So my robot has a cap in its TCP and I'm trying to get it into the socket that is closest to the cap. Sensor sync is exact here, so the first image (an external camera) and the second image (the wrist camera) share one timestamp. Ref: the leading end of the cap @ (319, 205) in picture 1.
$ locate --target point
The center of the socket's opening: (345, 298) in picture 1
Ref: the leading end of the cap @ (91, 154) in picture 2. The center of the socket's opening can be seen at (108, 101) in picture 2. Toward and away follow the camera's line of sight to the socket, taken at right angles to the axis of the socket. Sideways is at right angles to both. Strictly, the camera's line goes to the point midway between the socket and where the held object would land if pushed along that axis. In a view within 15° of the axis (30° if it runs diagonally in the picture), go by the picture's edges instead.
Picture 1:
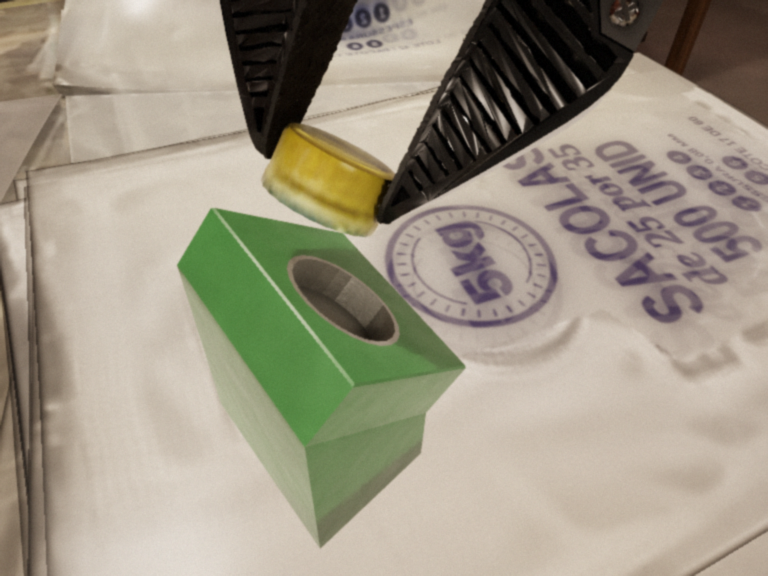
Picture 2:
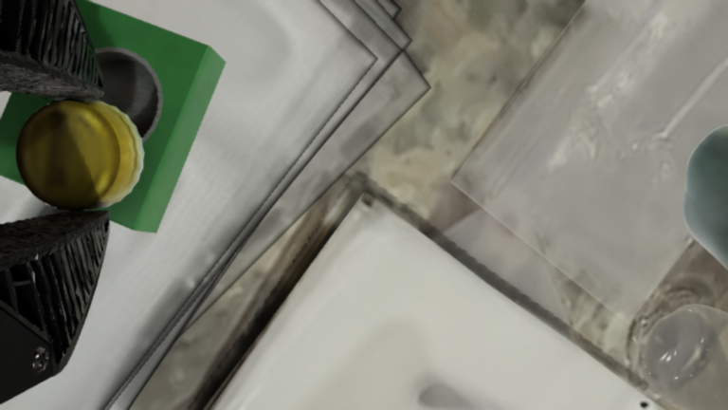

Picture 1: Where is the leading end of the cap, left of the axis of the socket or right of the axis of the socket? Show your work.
Leading end at (319, 205), socket at (345, 298)
Gap along the axis ≈ 14.6 mm
Pushed straight in, it lands at (286, 254)
Its miss has a component of 73.6 px left
Scale that way ≈ 4.25 px/mm
Offset = 73.6 / 4.25 = 17.3 mm
Final answer: left
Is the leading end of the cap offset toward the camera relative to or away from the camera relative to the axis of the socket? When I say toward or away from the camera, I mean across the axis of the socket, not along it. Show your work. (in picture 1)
Picture 1: leading end at (319, 205), socket at (345, 298)
Picture 2: leading end at (91, 154), socket at (108, 101)
Let g be the gap along the axis, d the offset away from picture 1's camera, and s the offset to the right in picture 1
s ≈ -17.3 mm
In picture 1 it looks 13.5 mm out along the axis: 0.92 g + 0.39 d + 0.03 s = 13.5
In picture 2 it looks 14.3 mm across the axis (down is positive): 0.63 d - 0.77 s = 14.3
Solving: g = 14.6 mm, d = 1.6 mm
Final answer: away
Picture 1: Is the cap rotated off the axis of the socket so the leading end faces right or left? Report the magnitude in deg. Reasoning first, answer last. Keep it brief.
Leading end at (319, 205)
10 mm back along its center line: (338, 165)
If it were straight, that would be at (343, 169)
The difference has a component of 6.7 px left
At about 4.57 px/mm, that's 6.7 / 4.57 = 1.5 mm
Its rear end leans asin(1.5 / 10) = 9° that way, so its leading end points right
Final answer: right, 9°
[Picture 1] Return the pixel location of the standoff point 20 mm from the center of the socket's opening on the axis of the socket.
(394, 232)
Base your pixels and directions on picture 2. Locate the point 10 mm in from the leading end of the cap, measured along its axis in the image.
(74, 155)
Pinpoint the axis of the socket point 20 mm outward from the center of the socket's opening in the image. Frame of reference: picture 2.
(75, 85)
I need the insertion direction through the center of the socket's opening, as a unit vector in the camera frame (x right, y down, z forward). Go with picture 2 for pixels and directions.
[0.08, 0.08, 0.99]
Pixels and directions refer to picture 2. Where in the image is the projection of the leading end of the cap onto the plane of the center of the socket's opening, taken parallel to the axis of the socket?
(114, 162)
